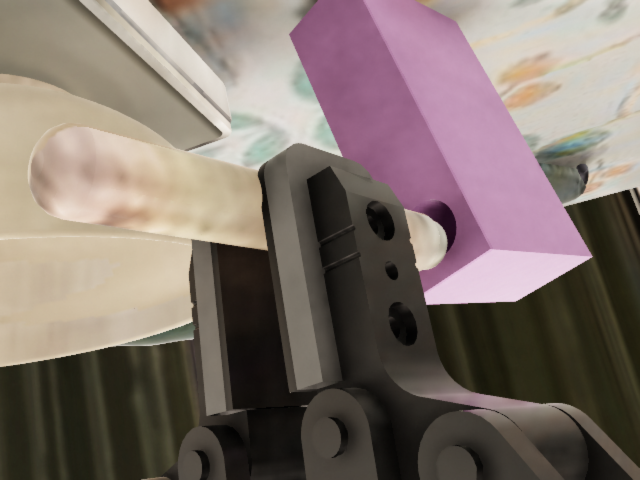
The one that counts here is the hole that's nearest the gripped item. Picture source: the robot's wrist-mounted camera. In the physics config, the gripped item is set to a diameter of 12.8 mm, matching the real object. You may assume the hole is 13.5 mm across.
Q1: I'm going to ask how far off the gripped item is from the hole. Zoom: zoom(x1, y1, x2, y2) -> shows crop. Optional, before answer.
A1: zoom(350, 190, 530, 370)
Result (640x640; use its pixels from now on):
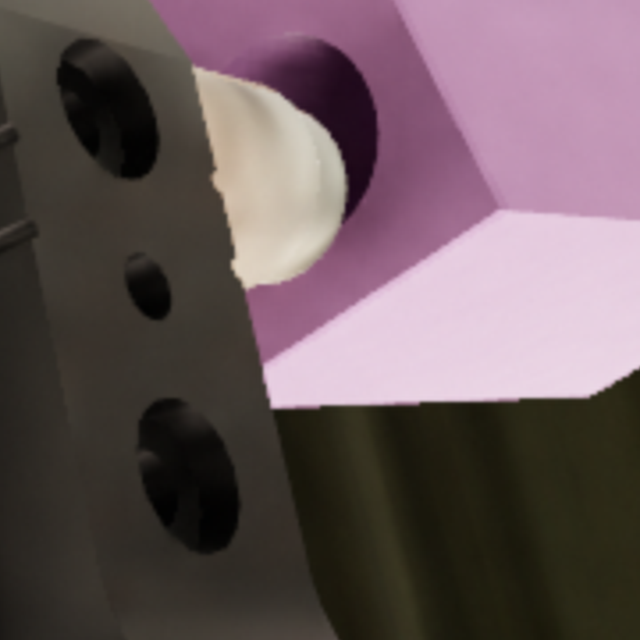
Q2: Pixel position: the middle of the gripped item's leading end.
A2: [279, 197]
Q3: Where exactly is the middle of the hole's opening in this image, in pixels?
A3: [286, 141]
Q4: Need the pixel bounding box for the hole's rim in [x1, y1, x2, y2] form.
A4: [200, 33, 377, 248]
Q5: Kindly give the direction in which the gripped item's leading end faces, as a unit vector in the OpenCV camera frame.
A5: [0.69, 0.12, 0.72]
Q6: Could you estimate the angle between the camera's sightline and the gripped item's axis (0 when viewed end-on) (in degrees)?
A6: 35
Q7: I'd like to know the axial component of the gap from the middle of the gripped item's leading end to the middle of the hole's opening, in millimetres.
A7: 2
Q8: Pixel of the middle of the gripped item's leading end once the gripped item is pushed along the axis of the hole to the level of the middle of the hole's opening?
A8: [299, 198]
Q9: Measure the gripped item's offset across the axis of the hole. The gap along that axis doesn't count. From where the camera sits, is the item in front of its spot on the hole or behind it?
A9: in front
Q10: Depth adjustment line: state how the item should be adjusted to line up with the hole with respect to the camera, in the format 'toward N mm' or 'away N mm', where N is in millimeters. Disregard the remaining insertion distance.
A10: away 1 mm
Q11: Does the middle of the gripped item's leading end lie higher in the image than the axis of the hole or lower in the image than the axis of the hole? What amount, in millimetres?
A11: 4 mm lower
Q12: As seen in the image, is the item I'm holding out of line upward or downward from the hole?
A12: downward
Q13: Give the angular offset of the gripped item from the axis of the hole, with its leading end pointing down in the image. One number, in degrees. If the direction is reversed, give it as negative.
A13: 4
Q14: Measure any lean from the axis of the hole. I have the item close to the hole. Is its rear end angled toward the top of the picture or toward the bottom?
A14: Top
